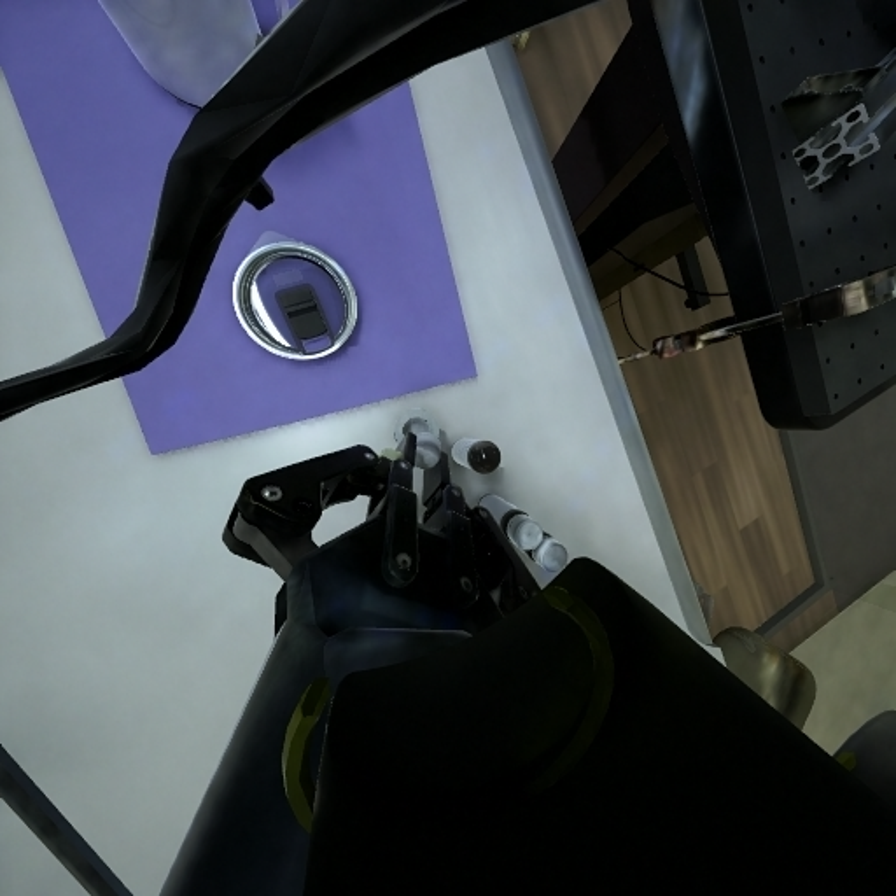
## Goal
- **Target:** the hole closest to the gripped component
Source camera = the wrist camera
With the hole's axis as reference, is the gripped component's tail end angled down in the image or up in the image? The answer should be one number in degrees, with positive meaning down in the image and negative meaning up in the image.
28
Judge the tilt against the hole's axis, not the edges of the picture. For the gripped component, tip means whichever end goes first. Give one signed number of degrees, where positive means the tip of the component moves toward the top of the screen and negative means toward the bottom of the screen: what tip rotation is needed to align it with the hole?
-28
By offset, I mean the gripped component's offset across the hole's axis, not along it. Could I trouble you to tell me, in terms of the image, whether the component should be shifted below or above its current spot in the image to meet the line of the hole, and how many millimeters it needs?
Above, 10 mm
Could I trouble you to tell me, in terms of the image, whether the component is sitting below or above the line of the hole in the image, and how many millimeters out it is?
Below, 10 mm
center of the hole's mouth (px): (417, 431)
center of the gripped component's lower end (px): (425, 445)
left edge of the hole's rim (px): (402, 431)
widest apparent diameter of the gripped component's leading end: 31 px
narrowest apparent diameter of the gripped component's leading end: 26 px
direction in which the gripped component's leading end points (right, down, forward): [-0.04, -0.53, 0.85]
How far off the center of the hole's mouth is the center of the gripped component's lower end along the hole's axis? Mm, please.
Unclear when looking along the axis: probably 24 to 46 mm. A look from the side would help.
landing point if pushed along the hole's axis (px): (420, 443)
